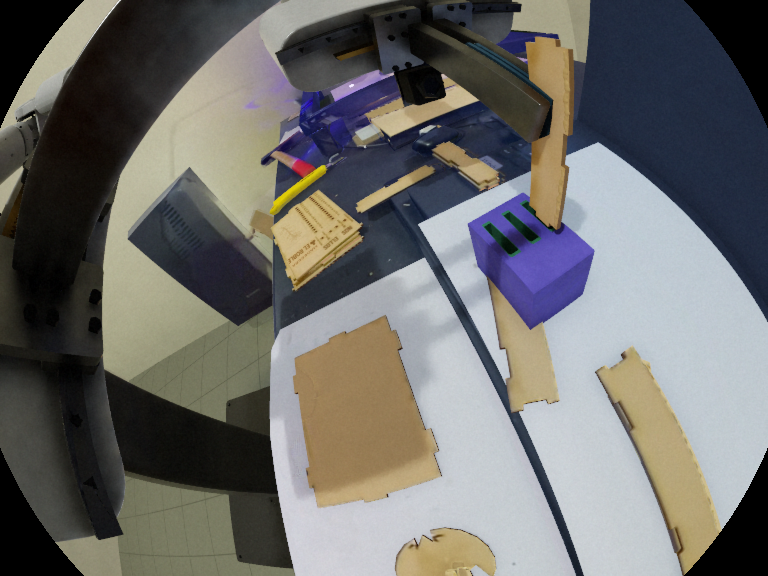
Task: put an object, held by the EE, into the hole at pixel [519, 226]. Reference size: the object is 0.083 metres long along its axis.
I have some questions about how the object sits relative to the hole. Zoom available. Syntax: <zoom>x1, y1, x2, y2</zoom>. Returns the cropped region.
<zoom>430, 60, 680, 310</zoom>
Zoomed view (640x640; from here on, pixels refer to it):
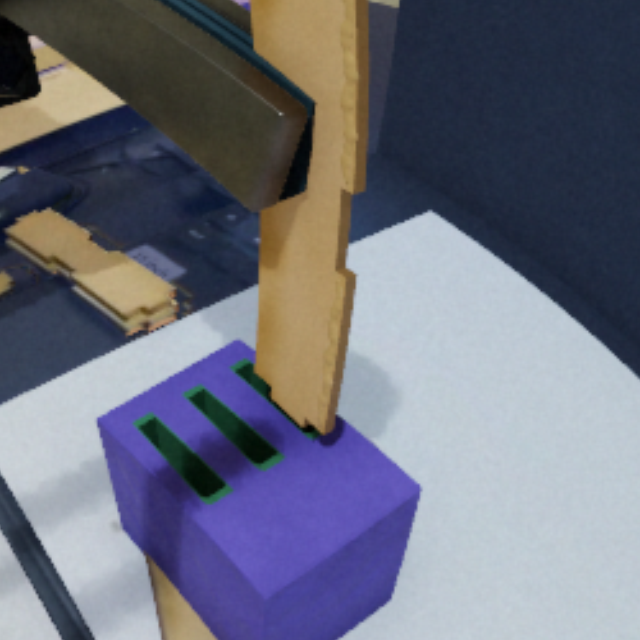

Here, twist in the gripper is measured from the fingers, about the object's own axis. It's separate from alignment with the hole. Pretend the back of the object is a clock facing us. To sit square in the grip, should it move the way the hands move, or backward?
It should move backward, 4°.

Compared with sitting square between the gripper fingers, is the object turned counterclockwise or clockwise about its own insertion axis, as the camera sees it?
Clockwise

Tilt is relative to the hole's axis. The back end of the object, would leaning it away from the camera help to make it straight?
No

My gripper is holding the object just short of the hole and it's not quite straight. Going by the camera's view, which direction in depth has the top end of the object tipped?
Away from the camera
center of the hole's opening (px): (229, 425)
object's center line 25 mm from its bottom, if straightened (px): (289, 302)

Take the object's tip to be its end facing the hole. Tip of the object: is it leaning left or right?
Left.

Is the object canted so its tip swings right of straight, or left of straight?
Left
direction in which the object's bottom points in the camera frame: [0.28, 0.60, 0.75]
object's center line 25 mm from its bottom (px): (303, 297)
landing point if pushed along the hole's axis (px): (291, 422)
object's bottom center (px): (291, 410)
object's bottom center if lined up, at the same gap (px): (228, 413)
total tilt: 7°
